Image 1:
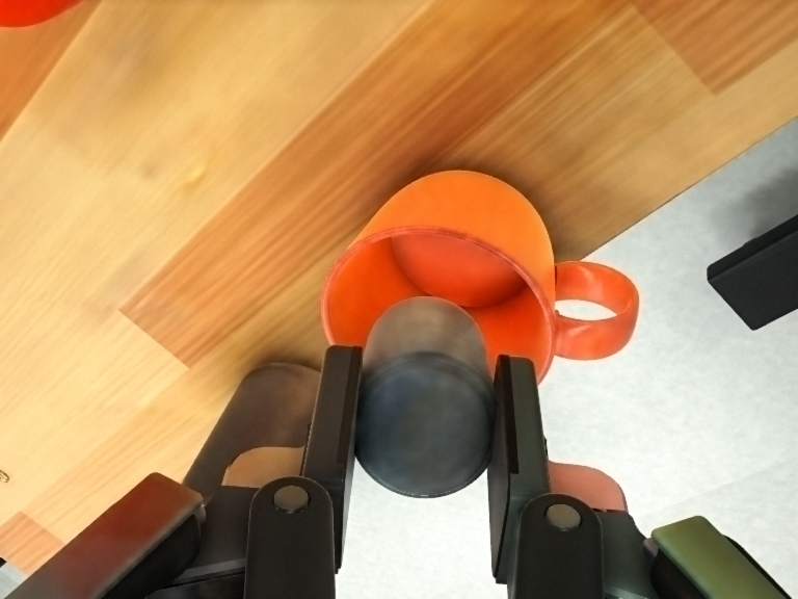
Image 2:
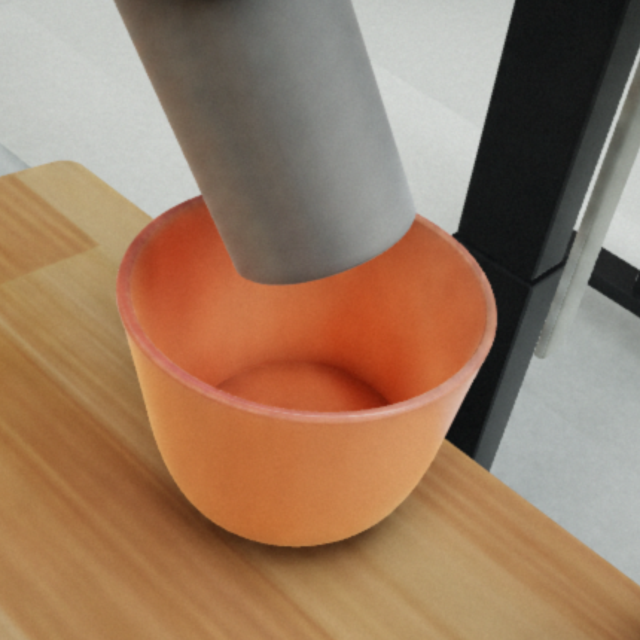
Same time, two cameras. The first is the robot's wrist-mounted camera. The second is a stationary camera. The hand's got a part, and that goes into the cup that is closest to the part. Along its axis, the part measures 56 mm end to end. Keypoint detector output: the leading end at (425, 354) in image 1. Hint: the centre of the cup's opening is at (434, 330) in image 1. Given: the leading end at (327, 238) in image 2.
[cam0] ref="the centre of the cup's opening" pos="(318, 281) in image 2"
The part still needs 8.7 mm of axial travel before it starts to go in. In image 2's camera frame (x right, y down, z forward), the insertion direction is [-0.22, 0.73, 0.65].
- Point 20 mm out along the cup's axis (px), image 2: (331, 171)
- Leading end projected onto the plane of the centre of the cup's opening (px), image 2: (321, 283)
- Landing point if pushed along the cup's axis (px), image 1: (433, 331)
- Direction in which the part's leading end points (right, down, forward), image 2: [0.23, 0.82, 0.53]
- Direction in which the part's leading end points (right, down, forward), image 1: [0.03, -0.20, 0.98]
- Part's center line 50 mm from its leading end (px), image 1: (424, 424)
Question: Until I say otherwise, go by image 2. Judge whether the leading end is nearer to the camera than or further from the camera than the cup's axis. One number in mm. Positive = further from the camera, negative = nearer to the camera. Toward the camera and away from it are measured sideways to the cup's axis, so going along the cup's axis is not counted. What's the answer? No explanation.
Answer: -0.3
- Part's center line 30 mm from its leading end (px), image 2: (250, 35)
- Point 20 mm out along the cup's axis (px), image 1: (415, 383)
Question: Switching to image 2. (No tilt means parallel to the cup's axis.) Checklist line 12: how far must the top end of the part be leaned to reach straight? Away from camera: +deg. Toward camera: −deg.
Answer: -11°
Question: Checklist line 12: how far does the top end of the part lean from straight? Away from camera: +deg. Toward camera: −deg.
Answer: 11°
